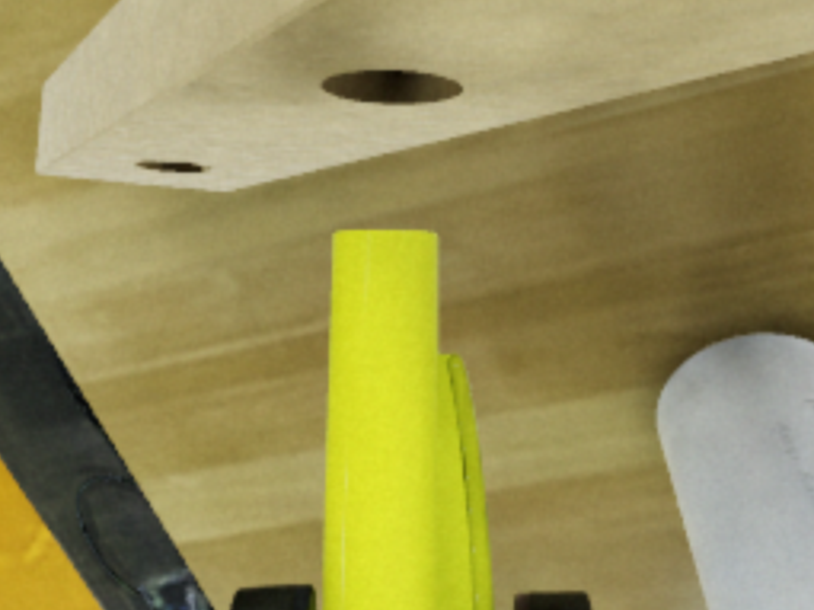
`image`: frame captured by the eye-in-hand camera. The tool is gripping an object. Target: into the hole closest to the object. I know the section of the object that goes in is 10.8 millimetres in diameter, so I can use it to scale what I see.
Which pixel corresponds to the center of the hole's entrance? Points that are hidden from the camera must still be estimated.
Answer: (391, 88)
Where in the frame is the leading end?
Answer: (385, 232)
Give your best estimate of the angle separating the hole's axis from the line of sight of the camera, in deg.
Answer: 76.1
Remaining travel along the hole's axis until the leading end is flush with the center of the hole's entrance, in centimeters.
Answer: 1.38 cm
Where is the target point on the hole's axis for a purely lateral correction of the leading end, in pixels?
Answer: (387, 228)
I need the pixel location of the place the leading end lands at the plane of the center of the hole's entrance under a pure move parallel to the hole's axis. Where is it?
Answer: (389, 99)
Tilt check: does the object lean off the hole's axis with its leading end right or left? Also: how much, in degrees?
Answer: 1.4° left
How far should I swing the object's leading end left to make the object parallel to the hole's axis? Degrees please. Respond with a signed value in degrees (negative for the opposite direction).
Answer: -1.4
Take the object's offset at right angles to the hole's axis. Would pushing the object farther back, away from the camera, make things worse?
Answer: Yes
